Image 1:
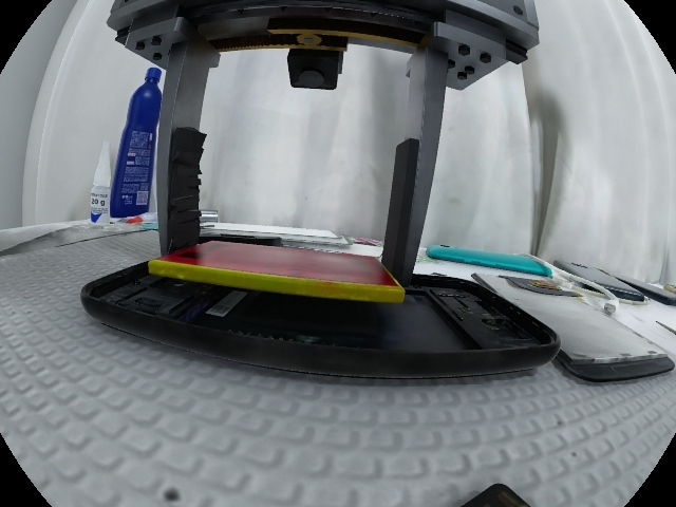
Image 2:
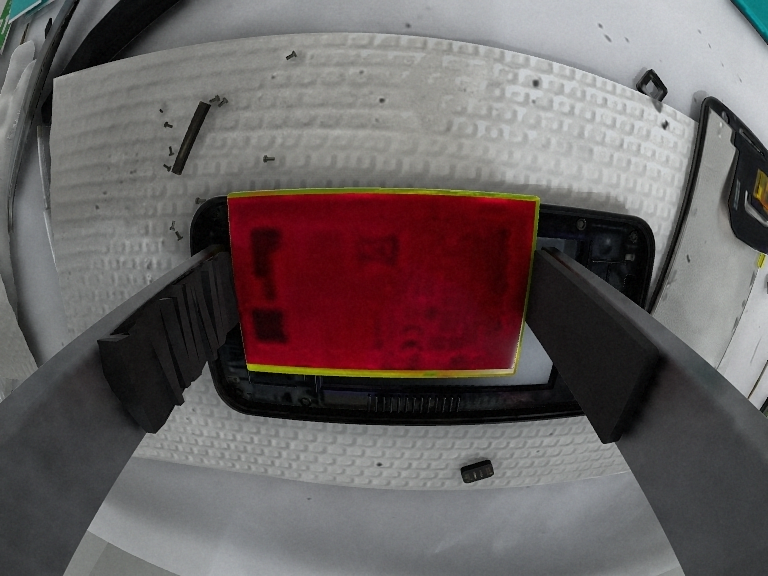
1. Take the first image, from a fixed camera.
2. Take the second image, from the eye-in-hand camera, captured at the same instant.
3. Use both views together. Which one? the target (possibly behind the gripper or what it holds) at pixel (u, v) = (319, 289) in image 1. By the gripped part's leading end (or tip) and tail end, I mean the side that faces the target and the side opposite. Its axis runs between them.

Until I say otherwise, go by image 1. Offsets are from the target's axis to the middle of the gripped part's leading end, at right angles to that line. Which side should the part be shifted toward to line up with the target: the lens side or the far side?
the lens side

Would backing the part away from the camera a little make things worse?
Yes

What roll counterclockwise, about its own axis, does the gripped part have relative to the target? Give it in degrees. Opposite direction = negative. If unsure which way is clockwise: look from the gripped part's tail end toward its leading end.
1

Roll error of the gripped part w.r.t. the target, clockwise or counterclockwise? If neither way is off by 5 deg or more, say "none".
none
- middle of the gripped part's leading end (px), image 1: (279, 270)
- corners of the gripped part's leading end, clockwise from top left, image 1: (147, 274), (212, 249), (375, 265), (403, 305)
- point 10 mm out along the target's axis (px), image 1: (322, 257)
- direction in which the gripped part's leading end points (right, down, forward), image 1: [-0.10, 0.98, 0.17]
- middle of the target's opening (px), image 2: (437, 328)
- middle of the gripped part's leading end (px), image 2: (381, 286)
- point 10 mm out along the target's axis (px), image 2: (442, 345)
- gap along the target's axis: 1 mm
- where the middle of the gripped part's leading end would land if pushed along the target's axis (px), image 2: (381, 284)
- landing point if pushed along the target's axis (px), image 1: (279, 274)
